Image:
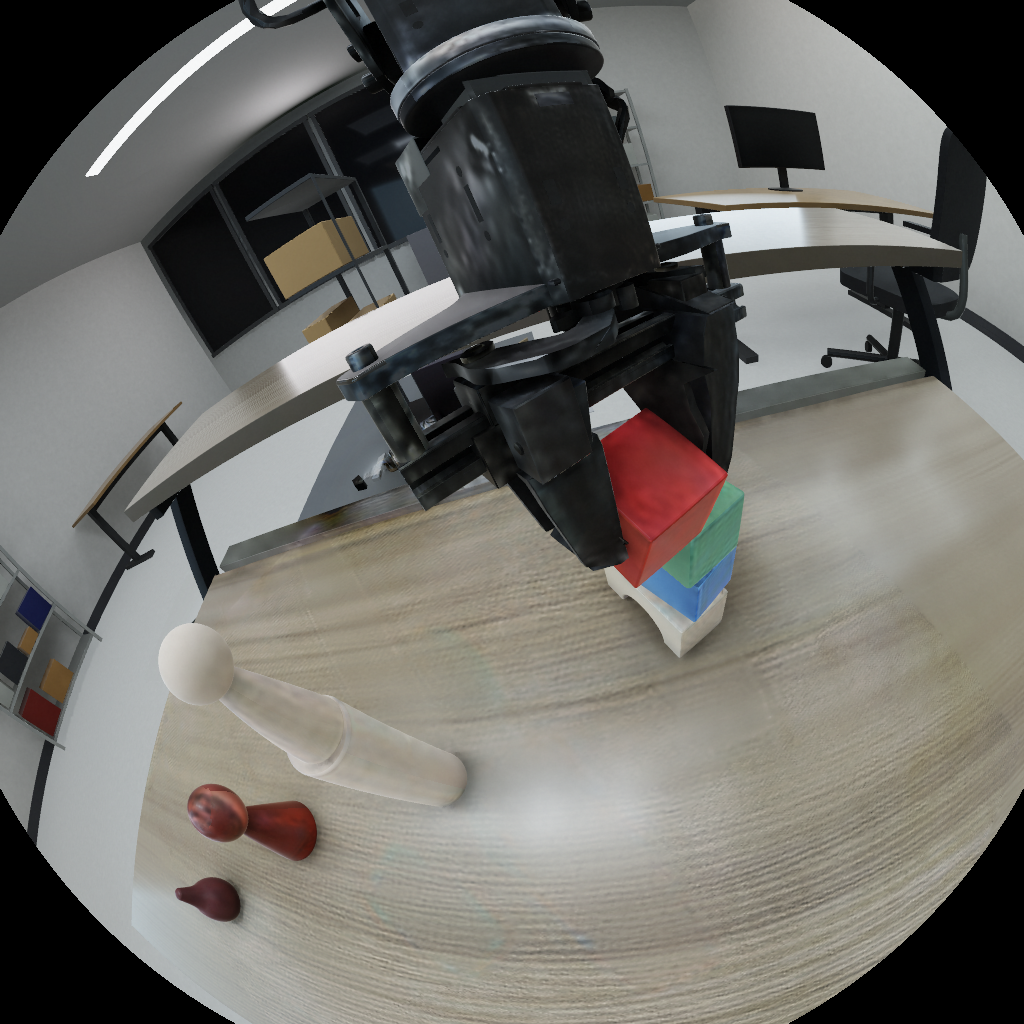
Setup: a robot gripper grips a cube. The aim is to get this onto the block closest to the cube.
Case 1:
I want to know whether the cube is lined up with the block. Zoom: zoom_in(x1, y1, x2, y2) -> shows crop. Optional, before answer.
zoom_in(340, 380, 860, 900)
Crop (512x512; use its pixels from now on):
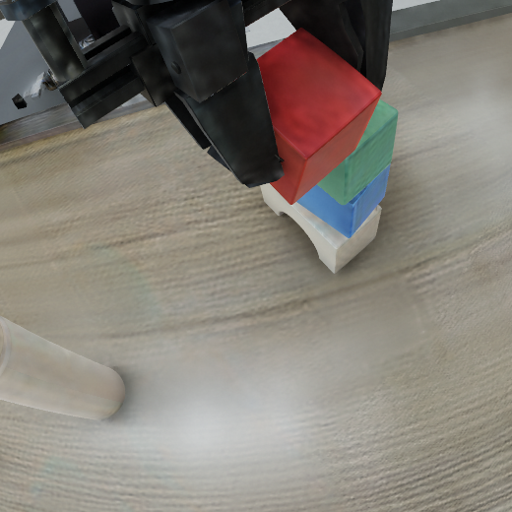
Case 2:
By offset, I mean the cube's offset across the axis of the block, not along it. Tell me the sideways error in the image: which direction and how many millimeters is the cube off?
Left, 8.6 mm
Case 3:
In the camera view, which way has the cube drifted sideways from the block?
To the left
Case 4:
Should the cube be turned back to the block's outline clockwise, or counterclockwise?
clockwise
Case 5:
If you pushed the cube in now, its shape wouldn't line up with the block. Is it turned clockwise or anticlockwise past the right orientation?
It's turned anticlockwise past it.
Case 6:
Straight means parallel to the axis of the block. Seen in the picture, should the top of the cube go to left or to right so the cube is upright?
left
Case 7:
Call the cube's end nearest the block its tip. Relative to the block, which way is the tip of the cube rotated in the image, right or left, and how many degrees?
Left, 11 degrees
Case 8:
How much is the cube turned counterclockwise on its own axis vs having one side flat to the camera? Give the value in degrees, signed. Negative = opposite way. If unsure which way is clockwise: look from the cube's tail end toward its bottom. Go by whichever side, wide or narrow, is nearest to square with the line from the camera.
-34
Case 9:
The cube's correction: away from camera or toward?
Away from the camera.
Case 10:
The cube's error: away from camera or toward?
Toward the camera.
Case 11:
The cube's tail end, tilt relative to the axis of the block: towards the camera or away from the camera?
towards
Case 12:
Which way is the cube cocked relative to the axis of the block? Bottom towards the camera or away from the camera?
away
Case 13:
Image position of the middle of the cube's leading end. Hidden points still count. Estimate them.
[293, 143]
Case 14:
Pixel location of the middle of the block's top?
[313, 93]
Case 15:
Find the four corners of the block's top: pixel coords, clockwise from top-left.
[236, 81], [288, 46], [400, 109], [346, 160]
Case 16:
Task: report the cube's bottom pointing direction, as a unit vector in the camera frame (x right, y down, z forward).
[0.16, 0.52, 0.84]
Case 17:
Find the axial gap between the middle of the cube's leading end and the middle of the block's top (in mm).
6.2 mm
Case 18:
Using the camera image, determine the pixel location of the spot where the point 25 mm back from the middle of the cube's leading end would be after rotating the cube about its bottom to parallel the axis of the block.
[284, 82]
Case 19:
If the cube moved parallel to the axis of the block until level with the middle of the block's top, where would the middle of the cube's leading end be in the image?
[295, 156]
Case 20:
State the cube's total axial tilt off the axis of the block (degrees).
16°
